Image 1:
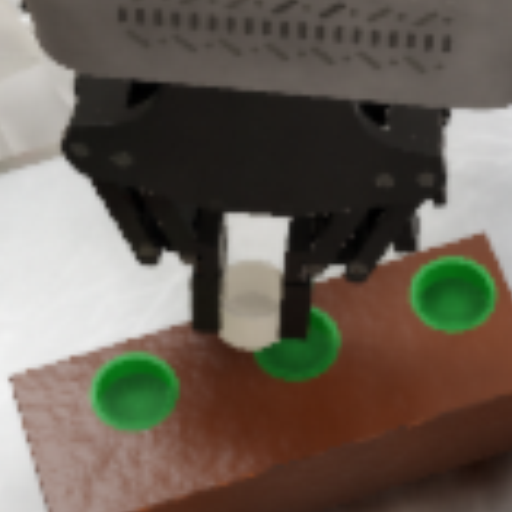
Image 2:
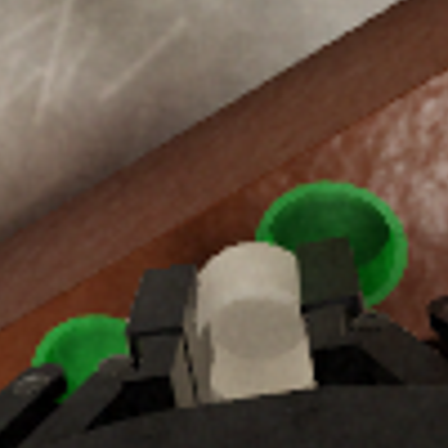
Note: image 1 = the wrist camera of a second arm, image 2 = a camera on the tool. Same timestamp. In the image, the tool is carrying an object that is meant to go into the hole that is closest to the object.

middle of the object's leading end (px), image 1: x=251, y=321
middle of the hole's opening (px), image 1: x=295, y=342
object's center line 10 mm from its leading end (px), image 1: x=251, y=298
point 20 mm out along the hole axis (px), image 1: x=293, y=304
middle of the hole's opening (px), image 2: x=330, y=249
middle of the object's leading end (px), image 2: x=257, y=302
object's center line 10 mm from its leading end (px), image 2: x=257, y=337
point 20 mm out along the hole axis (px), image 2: x=334, y=332
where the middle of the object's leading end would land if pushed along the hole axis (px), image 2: x=258, y=261
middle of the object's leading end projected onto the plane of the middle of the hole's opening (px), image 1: x=253, y=340

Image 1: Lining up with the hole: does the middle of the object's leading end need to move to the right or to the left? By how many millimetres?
right, 11 mm

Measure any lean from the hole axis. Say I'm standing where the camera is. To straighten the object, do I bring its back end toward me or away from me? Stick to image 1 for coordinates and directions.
Toward

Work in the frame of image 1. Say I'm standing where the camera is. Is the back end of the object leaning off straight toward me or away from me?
Away

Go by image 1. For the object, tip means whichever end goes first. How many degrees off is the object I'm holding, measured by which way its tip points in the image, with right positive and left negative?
-4°

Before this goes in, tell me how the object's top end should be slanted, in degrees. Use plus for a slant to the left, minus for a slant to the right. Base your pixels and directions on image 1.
+4°
